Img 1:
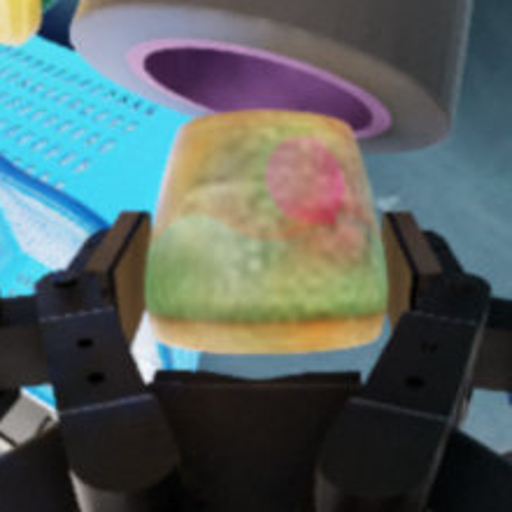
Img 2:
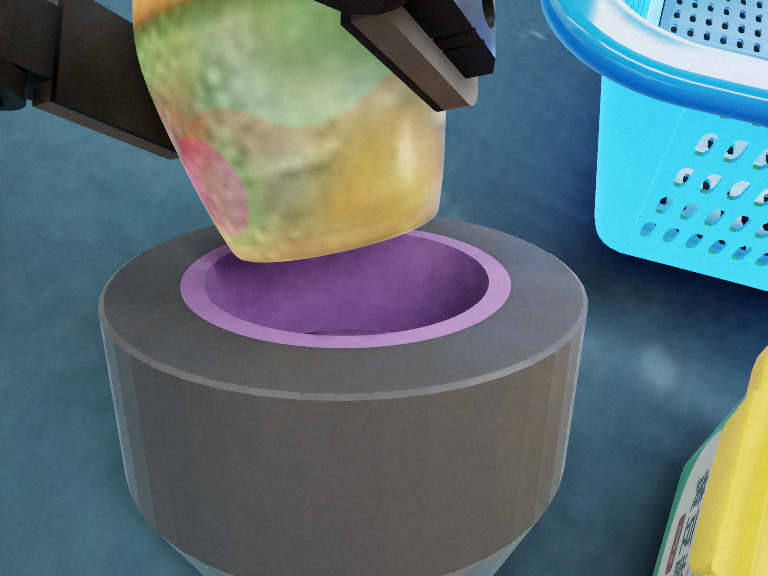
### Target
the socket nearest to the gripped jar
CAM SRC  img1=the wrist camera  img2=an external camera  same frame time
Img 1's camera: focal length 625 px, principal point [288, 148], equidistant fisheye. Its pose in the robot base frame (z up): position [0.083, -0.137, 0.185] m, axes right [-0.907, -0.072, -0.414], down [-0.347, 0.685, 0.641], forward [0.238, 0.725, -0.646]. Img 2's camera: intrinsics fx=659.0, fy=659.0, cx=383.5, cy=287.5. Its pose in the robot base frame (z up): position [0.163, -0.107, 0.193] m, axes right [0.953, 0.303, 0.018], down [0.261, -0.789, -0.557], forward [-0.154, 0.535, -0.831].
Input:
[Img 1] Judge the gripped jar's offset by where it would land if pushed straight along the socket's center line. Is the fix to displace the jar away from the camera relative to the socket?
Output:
No
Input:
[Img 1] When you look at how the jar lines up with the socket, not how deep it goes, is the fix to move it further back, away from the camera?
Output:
No
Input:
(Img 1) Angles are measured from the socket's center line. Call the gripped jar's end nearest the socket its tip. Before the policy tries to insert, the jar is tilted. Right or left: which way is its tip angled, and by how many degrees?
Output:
Left, 14 degrees
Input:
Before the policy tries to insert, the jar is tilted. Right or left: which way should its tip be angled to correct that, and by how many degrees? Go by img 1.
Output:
Right, 14 degrees
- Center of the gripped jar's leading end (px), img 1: [264, 129]
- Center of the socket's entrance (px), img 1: [256, 96]
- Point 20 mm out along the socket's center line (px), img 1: [237, 171]
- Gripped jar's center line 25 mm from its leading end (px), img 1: [265, 227]
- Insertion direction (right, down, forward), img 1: [0.23, -0.95, 0.20]
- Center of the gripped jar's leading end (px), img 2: [337, 233]
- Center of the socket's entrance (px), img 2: [347, 272]
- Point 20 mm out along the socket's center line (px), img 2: [347, 180]
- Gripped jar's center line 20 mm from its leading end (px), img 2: [316, 140]
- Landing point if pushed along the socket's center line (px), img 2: [337, 265]
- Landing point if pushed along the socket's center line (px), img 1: [271, 102]
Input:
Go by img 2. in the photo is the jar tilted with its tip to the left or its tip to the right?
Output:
right
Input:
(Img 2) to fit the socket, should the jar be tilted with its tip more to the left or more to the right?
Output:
left
